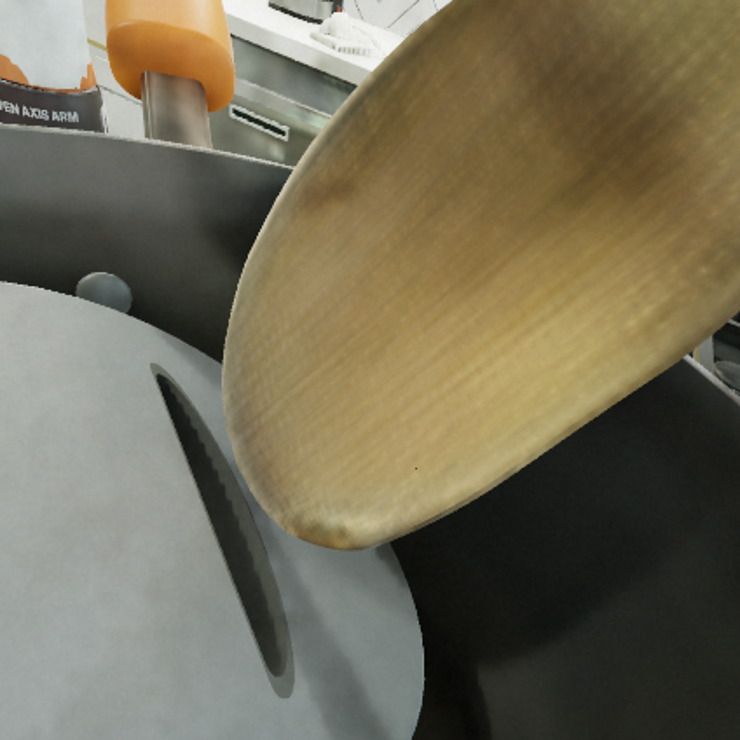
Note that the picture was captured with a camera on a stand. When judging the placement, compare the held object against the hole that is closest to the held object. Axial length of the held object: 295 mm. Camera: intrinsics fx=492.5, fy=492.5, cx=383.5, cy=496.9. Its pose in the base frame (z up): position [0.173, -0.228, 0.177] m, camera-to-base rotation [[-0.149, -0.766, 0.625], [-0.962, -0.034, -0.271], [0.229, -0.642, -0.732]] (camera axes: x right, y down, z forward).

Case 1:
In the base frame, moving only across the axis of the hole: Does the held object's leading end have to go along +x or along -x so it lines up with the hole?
-x

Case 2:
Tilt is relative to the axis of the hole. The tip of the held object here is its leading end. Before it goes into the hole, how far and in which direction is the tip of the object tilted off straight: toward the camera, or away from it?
7° away from the camera

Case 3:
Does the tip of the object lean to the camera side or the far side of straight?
It leans to the far side, by 7°.

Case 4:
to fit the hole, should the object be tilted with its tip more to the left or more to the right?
right

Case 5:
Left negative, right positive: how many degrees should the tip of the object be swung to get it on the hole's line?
4°

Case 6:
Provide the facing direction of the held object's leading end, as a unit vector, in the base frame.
[-0.01, 0.58, -0.82]

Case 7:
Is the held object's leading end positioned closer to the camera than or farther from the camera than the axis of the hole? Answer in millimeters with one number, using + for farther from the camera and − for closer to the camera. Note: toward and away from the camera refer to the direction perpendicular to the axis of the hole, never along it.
7.1

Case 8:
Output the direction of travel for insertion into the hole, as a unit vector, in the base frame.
[-0.15, 0.56, -0.81]

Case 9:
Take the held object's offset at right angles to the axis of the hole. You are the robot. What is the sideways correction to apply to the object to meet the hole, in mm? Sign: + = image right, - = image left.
+3.9 mm
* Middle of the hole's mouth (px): [225, 502]
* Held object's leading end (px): [241, 449]
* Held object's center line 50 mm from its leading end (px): [491, 223]
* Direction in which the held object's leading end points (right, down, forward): [-0.74, 0.51, 0.43]
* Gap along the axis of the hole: 5.3 mm
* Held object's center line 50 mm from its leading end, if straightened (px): [469, 200]
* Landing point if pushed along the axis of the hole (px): [222, 469]
